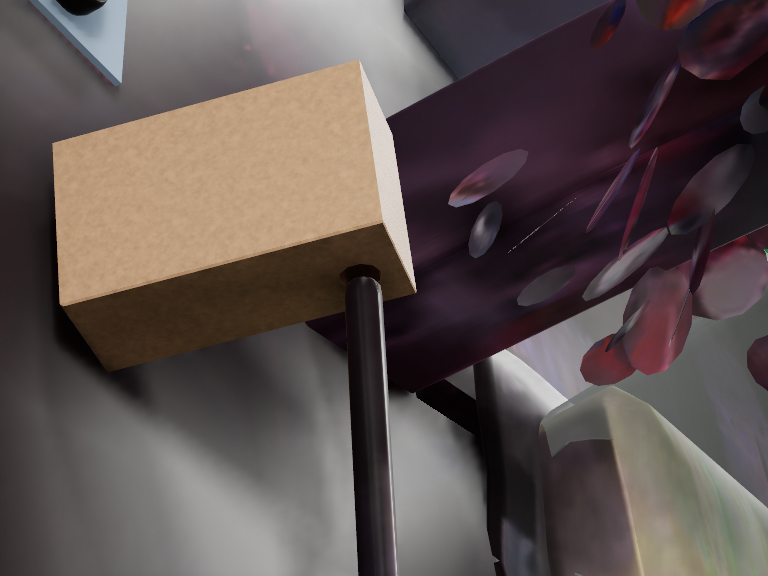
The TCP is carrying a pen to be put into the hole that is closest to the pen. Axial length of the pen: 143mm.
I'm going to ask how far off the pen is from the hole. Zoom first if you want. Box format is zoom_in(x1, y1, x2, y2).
zoom_in(280, 250, 440, 410)
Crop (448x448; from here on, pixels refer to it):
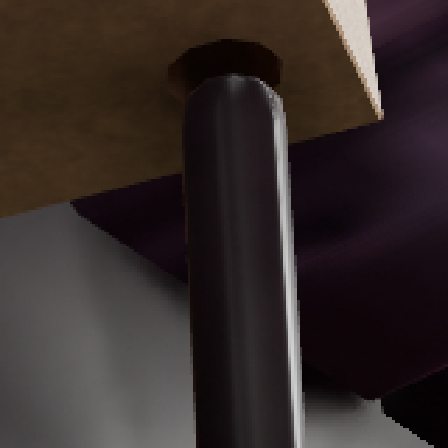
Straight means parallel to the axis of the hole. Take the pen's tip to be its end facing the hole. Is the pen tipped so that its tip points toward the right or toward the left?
Its tip points toward the right.
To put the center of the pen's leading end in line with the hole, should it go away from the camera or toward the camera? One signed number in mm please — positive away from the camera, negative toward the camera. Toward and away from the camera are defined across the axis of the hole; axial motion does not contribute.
-0.5
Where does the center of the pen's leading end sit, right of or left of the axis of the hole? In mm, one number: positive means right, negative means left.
0.4
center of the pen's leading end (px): [231, 98]
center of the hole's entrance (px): [224, 75]
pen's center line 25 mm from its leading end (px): [245, 348]
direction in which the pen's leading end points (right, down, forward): [-0.05, -0.80, 0.59]
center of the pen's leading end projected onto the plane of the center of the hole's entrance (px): [228, 77]
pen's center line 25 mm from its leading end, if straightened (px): [266, 348]
